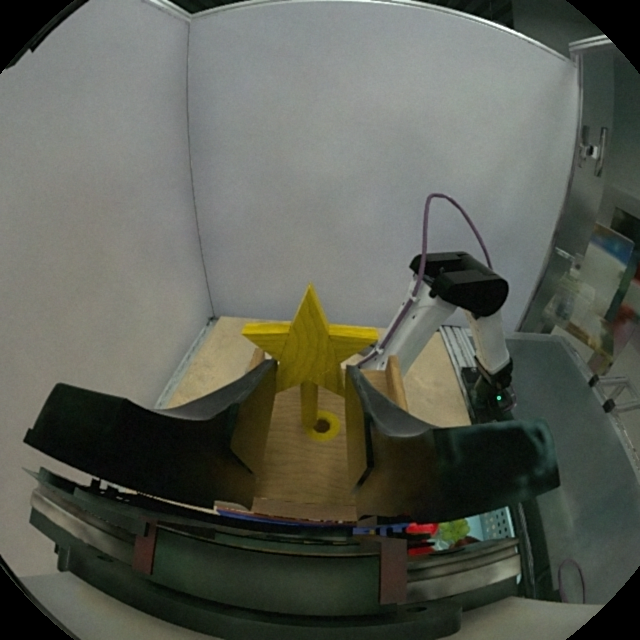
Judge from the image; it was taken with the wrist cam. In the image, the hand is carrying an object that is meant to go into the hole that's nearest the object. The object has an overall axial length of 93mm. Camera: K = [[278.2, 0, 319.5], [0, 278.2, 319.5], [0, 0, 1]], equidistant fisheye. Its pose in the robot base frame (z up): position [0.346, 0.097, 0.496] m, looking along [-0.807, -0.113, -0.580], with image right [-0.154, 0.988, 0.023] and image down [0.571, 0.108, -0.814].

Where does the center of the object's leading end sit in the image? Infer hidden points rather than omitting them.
(309,423)
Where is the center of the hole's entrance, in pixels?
(321,425)
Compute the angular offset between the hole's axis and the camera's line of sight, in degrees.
32.9°
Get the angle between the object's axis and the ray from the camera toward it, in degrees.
41.4°
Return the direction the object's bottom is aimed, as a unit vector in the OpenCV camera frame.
[-0.02, 0.89, 0.46]
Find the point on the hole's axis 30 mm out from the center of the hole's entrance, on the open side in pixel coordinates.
(323,397)
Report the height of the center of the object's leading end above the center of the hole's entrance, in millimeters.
3.4 mm
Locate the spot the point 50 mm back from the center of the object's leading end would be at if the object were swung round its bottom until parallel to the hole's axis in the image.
(308,369)
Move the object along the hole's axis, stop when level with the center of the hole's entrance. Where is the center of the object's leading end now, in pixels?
(309,426)
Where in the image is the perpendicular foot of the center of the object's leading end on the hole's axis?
(321,422)
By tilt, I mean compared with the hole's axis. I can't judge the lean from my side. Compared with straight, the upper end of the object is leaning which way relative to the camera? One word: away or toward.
away
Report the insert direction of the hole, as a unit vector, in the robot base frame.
[0.00, 0.00, -1.00]
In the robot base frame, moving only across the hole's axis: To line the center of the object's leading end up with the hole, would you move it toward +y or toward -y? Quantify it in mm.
+y, 7.7 mm
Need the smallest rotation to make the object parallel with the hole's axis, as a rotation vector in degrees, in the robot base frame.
[-1, 8, 0]
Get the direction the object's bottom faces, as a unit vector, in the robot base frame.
[0.14, 0.02, -0.99]
